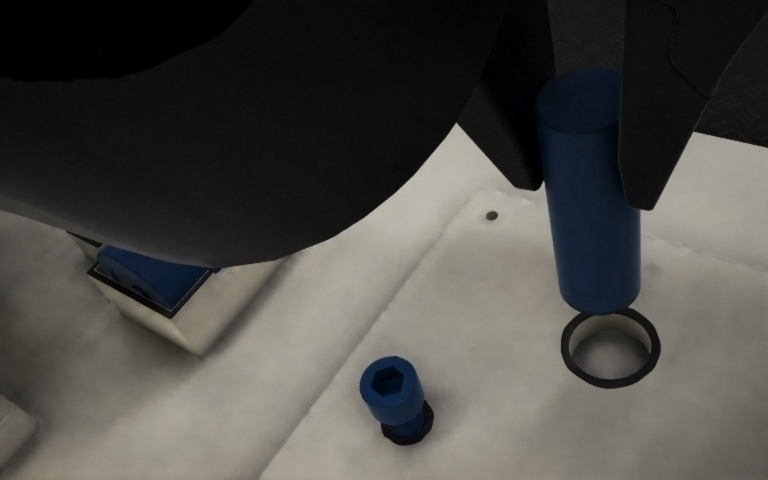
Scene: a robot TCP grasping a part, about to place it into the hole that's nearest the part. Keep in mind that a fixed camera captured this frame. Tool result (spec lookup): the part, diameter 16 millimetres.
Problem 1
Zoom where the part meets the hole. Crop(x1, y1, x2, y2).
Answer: crop(298, 10, 768, 480)
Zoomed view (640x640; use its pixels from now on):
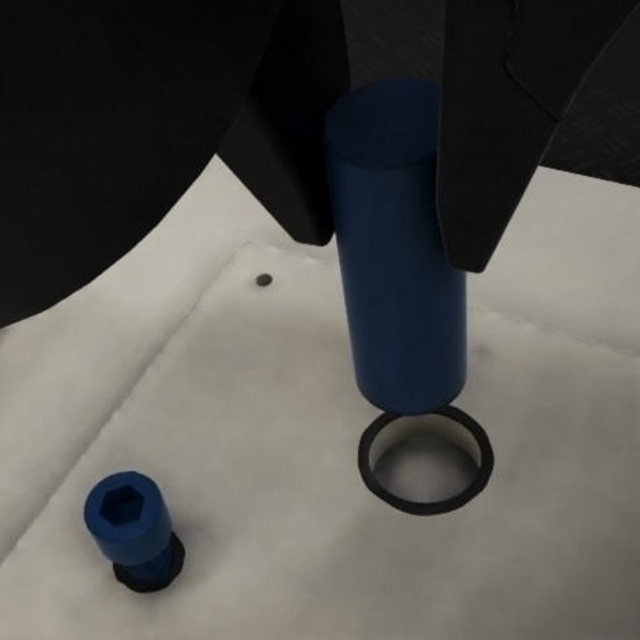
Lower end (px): (410, 373)
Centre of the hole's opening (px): (423, 455)
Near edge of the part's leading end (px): (414, 418)
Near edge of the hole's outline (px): (428, 503)
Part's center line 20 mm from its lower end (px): (403, 284)
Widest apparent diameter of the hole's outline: 113 px
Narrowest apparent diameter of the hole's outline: 92 px
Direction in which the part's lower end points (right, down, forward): [0.25, 0.64, 0.73]
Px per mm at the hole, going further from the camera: 5.1
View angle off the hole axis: 32.6°
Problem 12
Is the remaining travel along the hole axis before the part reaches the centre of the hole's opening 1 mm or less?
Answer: No
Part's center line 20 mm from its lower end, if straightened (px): (402, 284)
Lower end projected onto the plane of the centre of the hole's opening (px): (419, 467)
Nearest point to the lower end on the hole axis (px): (415, 360)
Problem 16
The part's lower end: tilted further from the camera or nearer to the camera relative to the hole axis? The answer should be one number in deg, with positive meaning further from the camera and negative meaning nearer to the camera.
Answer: 0.1
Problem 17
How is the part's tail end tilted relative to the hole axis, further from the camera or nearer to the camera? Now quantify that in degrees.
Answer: 0.1° nearer
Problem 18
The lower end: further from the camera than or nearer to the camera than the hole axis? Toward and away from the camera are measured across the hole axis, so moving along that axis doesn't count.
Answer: Nearer
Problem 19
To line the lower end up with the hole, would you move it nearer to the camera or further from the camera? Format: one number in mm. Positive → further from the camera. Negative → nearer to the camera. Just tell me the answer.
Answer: 2.4
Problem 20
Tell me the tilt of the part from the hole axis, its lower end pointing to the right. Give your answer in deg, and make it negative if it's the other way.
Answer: -0.6
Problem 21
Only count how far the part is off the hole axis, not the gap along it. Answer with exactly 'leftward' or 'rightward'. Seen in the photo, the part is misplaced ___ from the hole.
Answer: leftward
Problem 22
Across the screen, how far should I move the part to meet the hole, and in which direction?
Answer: 1.0 mm to the right
